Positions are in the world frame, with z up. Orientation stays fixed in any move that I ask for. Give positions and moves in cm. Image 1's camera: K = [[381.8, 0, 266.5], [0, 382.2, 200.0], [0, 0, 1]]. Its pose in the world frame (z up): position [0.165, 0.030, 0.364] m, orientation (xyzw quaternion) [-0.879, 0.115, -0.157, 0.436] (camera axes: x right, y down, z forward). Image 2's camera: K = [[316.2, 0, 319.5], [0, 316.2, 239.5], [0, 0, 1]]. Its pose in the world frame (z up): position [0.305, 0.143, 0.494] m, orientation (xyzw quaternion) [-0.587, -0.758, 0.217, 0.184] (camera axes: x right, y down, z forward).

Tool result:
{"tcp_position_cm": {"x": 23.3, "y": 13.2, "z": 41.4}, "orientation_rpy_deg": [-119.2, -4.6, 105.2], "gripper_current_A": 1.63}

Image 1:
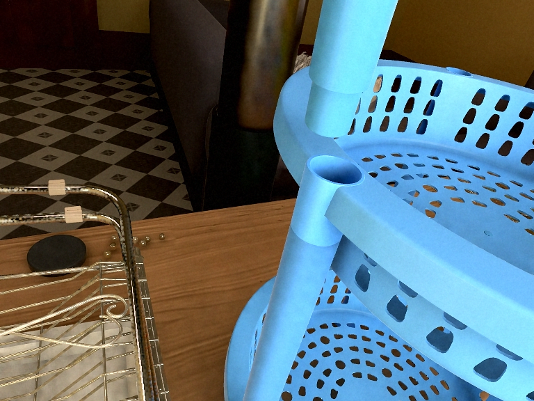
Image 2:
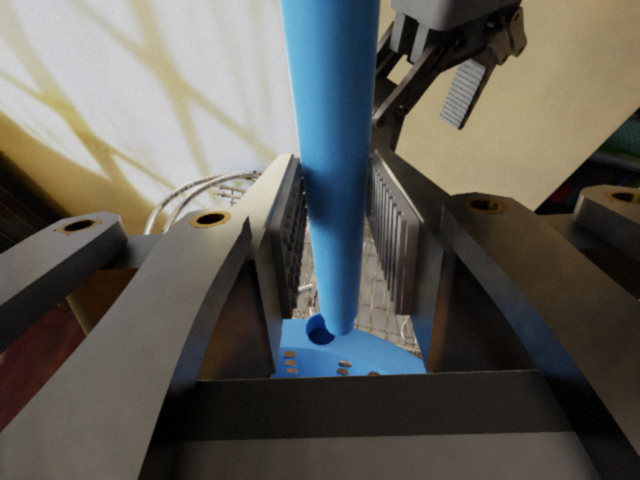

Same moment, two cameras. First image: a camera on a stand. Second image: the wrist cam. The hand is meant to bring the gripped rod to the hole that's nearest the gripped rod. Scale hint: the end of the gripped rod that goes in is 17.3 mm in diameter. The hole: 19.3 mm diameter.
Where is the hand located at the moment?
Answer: {"x": 23.3, "y": 13.2, "z": 41.4}

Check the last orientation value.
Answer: [-119.2, -4.6, 105.2]
